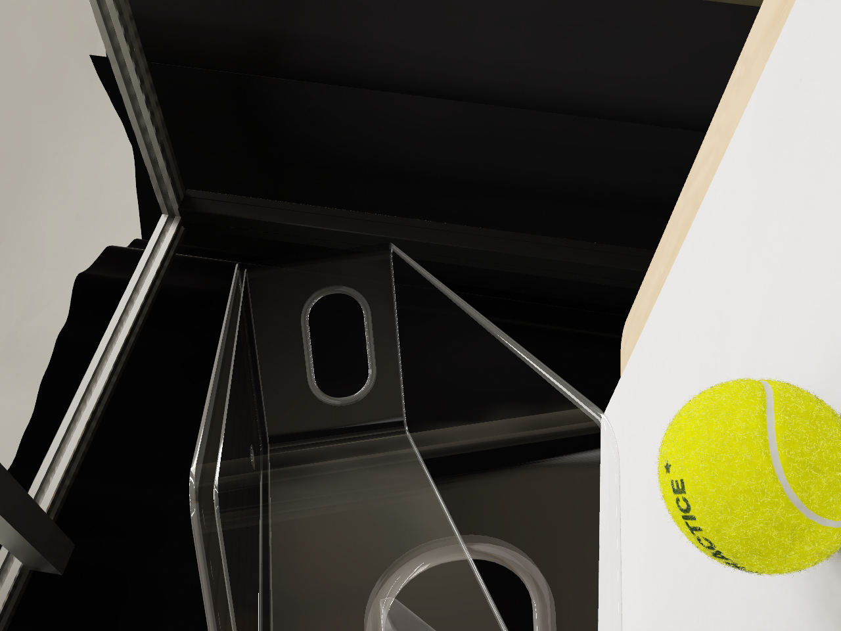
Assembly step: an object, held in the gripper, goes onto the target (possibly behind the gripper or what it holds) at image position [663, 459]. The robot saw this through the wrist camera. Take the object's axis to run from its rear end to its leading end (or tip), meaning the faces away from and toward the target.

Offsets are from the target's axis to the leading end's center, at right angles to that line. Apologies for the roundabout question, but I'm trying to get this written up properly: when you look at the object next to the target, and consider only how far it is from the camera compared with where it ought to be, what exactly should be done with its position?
Move it farther from the camera
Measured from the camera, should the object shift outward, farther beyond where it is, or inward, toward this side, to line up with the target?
Outward
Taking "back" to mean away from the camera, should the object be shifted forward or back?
back
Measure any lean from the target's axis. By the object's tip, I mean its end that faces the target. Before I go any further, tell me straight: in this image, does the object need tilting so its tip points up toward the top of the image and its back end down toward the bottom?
No
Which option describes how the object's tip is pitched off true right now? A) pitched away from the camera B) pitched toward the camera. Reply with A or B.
A
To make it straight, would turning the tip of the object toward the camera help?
Yes
